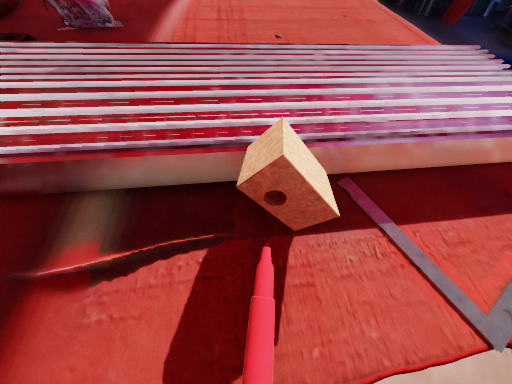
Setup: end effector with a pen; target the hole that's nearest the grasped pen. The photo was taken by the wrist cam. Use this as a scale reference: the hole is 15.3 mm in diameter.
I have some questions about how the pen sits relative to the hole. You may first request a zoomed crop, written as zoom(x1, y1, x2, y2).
zoom(200, 180, 340, 320)
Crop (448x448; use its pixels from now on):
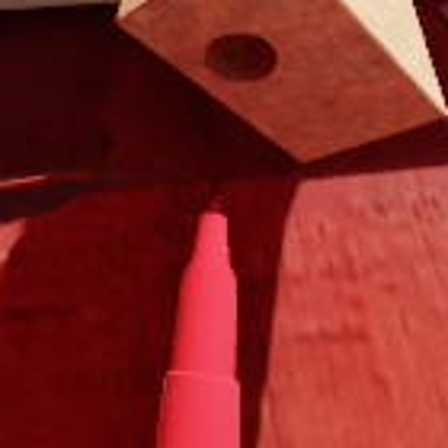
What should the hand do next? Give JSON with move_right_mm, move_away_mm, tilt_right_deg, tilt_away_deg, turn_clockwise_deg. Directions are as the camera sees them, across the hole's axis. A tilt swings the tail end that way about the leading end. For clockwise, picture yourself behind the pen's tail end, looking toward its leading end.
{"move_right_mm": 3.4, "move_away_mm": -7.3, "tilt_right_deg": 0, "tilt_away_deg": -5, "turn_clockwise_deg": 0}
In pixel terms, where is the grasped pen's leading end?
(216, 174)
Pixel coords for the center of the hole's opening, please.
(239, 59)
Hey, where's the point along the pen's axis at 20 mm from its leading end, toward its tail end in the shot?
(208, 293)
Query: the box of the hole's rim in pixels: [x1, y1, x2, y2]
[202, 33, 277, 82]
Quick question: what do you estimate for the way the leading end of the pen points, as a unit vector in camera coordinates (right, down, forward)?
[0.11, -0.78, 0.62]
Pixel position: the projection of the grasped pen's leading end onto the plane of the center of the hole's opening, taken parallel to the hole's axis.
(222, 80)
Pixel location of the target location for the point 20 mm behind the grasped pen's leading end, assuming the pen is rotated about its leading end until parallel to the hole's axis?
(208, 290)
